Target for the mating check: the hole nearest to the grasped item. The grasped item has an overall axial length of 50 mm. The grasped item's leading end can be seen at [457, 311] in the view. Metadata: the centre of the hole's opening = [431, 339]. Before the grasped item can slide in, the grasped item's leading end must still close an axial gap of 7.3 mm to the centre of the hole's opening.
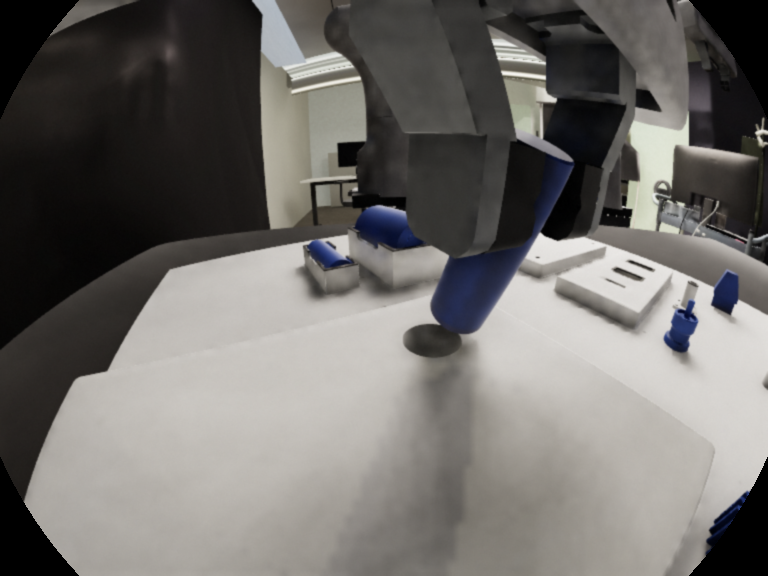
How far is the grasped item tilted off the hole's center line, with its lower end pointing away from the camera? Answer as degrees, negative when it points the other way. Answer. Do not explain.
20
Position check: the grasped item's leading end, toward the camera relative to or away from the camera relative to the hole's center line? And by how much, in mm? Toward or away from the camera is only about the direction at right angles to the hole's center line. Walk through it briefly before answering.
Lower end at [457, 311], hole at [431, 339]
Gap along the axis ≈ 7.3 mm
Pushed straight in, it lands at [454, 333]
Its miss has a component of 7.8 px away from the camera
Scale that way ≈ 1.89 px/mm
Offset = 7.8 / 1.89 = 4.1 mm
Final answer: Away, 4.1 mm
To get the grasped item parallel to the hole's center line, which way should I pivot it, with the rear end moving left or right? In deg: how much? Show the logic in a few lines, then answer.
Lower end at [457, 311]
30 mm back along its center line: [501, 224]
If it were straight, that would be at [464, 203]
The difference has a component of 33.9 px right
At about 4.23 px/mm, that's 33.9 / 4.23 = 8.0 mm
Its rear end leans asin(8.0 / 30) = 15° that way, so its lower end points left
Final answer: Left, 15°
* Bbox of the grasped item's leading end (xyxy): [429, 290, 483, 335]
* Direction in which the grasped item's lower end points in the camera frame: [-0.16, 0.68, 0.72]
